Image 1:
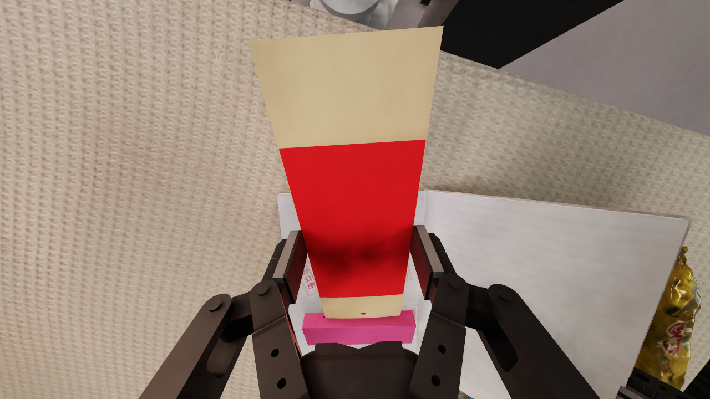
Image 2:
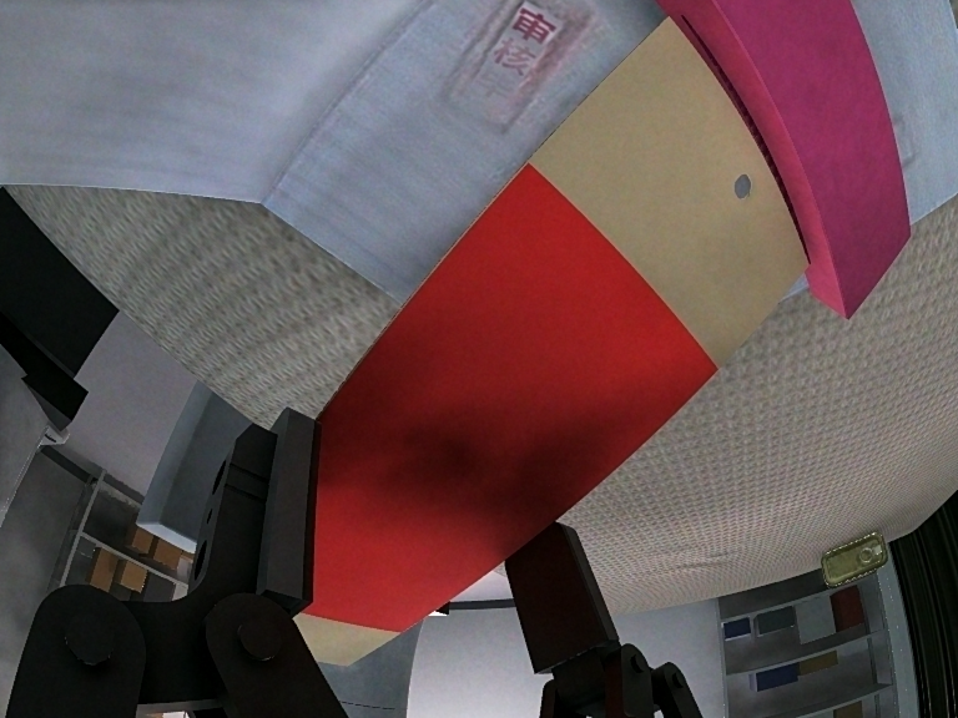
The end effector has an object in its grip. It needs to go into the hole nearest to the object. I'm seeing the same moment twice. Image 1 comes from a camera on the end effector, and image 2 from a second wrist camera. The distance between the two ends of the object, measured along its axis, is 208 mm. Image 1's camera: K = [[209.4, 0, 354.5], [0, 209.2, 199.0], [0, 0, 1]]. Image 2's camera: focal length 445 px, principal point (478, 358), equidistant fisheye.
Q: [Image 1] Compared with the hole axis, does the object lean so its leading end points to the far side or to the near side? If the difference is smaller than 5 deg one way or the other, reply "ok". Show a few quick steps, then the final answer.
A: Leading end at (362, 317)
50 mm back along its center line: (360, 286)
If it were straight, that would be at (361, 285)
The difference has a component of 0.8 px to the near side
At about 1.15 px/mm, that's 0.8 / 1.15 = 0.7 mm
Its tail end leans asin(0.7 / 50) = 1° that way, so its leading end points to the far side
So: ok
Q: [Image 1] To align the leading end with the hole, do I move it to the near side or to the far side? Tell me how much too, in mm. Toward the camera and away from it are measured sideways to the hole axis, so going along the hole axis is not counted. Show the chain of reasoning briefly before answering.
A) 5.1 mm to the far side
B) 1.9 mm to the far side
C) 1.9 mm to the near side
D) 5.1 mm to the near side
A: Image 1: leading end at (362, 317), hole at (359, 316)
Image 2: leading end at (764, 160), hole at (770, 160)
Let g be the gap along the axis, d the offset away from image 1's camera, and s the offset to the right in image 1
s ≈ 2.6 mm
In image 1 it looks -0.5 mm out along the axis: 0.44 g + 0.9 d - 0.01 s = -0.5
In image 2 it looks 1.0 mm out along the axis: 0.88 g + 0.35 d - 0.31 s = 1.0
Solving: g = 2.8 mm, d = -1.9 mm
So: B
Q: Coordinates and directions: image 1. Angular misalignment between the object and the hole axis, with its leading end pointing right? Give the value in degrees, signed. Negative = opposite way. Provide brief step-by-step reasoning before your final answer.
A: Leading end at (362, 317)
50 mm back along its center line: (360, 286)
If it were straight, that would be at (361, 285)
The difference has a component of 1.1 px left
At about 1.26 px/mm, that's 1.1 / 1.26 = 0.9 mm
Its tail end leans asin(0.9 / 50) = 1° that way, so its leading end points right
So: 1
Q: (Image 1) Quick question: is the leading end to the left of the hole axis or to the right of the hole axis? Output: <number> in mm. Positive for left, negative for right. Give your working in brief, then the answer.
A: Leading end at (362, 317), hole at (359, 316)
Gap along the axis ≈ 2.7 mm
Pushed straight in, it lands at (362, 318)
Its miss has a component of 2.8 px right
Scale that way ≈ 1.06 px/mm
Offset = 2.8 / 1.06 = 2.6 mm
So: -2.6
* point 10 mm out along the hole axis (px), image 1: (359, 311)
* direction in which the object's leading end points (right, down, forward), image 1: [0.05, 0.81, 0.58]
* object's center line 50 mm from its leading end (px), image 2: (602, 339)
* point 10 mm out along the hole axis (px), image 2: (742, 190)
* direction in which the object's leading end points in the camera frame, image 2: [0.65, -0.71, -0.28]
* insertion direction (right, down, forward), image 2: [0.67, -0.69, -0.28]
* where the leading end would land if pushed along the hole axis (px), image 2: (771, 152)
